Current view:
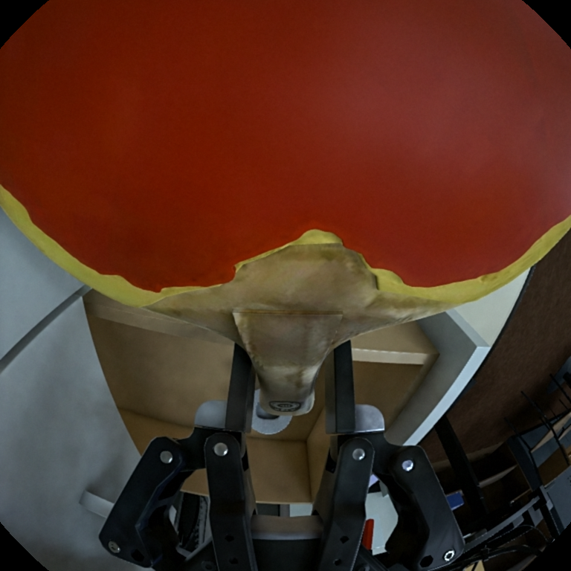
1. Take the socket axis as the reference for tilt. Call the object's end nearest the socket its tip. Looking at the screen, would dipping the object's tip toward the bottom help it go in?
No
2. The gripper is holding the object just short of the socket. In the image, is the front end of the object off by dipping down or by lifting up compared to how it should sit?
down
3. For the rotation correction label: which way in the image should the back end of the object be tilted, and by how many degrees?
Right, 5°
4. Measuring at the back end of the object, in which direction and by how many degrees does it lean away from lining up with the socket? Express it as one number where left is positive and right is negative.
+5°
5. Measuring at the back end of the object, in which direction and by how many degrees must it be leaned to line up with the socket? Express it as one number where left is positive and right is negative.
-5°
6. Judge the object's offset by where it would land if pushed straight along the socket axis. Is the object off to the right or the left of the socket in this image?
The right
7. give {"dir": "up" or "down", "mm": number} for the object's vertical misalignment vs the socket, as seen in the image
{"dir": "up", "mm": 2.4}
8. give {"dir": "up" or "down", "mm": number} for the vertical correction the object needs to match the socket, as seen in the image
{"dir": "down", "mm": 2.4}
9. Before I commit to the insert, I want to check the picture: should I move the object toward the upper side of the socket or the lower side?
Move it toward the lower side in the picture.
